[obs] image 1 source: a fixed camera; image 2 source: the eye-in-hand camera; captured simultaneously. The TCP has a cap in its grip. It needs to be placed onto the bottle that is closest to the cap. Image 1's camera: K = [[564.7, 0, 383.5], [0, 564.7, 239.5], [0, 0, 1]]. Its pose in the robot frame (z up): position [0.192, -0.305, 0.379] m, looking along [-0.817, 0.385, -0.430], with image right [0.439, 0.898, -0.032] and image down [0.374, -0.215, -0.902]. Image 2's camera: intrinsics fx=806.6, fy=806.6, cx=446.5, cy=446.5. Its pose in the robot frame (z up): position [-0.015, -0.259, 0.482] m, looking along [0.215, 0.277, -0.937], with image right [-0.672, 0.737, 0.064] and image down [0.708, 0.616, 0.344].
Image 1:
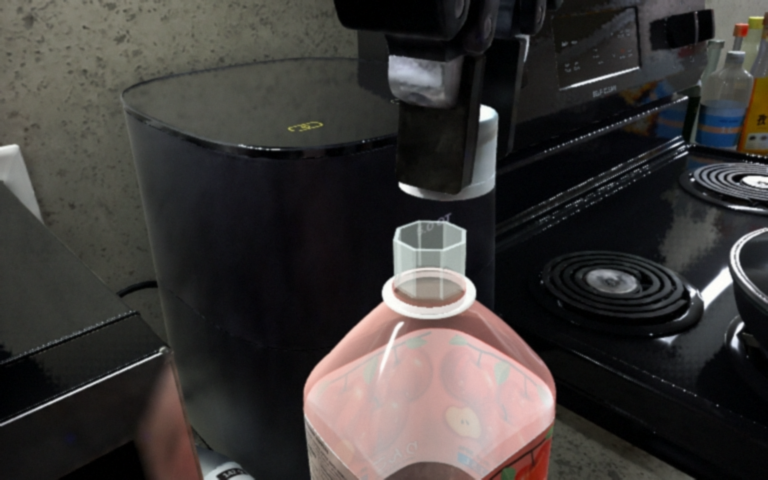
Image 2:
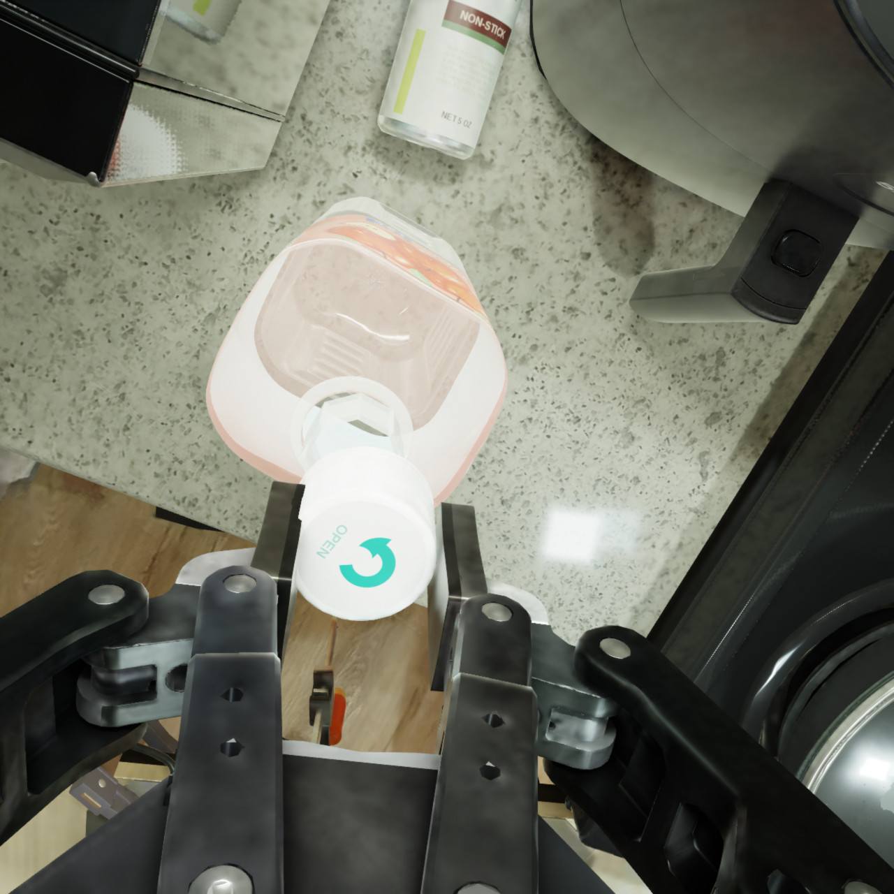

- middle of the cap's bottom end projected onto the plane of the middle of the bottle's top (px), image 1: [445, 232]
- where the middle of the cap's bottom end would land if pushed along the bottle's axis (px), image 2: [366, 479]

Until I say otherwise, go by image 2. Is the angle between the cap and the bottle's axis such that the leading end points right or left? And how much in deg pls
0 degrees
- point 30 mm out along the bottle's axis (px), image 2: [346, 516]
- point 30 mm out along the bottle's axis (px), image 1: [430, 146]
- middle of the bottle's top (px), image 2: [352, 463]
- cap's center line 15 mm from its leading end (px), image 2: [362, 540]
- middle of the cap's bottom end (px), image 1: [446, 183]

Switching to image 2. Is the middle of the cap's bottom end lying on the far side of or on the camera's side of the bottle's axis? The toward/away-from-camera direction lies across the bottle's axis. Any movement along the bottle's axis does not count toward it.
far side

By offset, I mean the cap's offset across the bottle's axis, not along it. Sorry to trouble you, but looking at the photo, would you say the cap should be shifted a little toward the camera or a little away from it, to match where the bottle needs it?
toward
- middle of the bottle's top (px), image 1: [430, 235]
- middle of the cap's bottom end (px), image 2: [364, 508]
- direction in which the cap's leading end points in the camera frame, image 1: [0.02, 0.90, 0.44]

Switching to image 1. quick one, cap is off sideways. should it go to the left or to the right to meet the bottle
to the left

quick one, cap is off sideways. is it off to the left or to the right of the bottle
to the right
